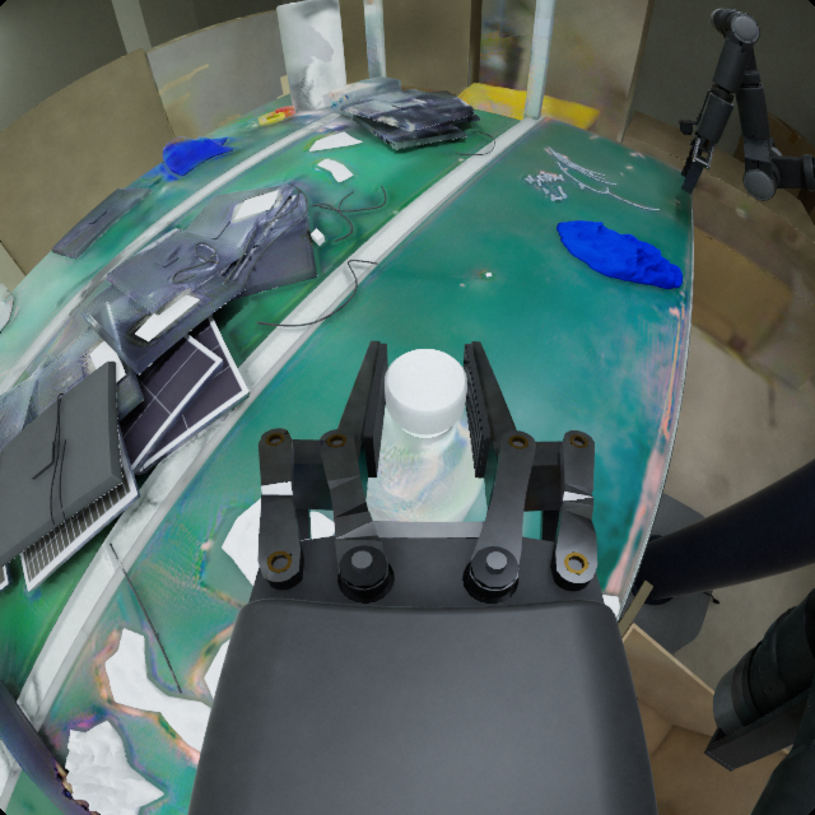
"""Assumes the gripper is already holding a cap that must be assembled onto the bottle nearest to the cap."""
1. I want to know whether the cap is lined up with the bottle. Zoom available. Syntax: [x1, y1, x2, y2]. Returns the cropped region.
[370, 350, 500, 480]
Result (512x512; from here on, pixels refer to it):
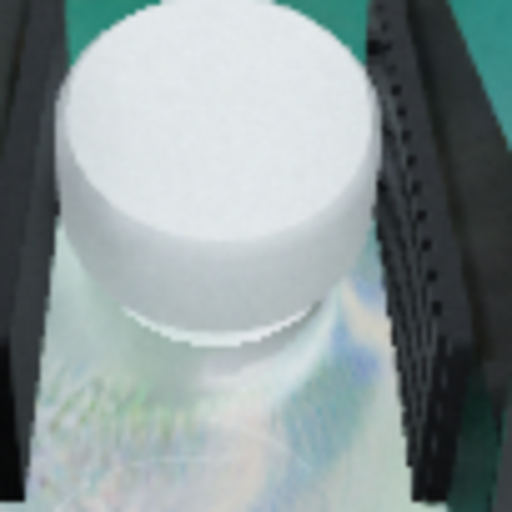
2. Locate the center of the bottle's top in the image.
(215,234)
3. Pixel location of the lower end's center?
(216,198)
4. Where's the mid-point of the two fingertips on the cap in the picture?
(216,48)
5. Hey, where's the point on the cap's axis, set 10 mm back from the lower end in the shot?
(217,148)
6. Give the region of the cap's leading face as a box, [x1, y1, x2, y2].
[61, 74, 371, 336]
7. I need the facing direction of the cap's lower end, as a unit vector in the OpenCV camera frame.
[0.02, 0.53, 0.85]
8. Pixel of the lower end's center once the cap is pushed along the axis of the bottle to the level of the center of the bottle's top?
(214,249)
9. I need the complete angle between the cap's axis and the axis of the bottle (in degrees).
3
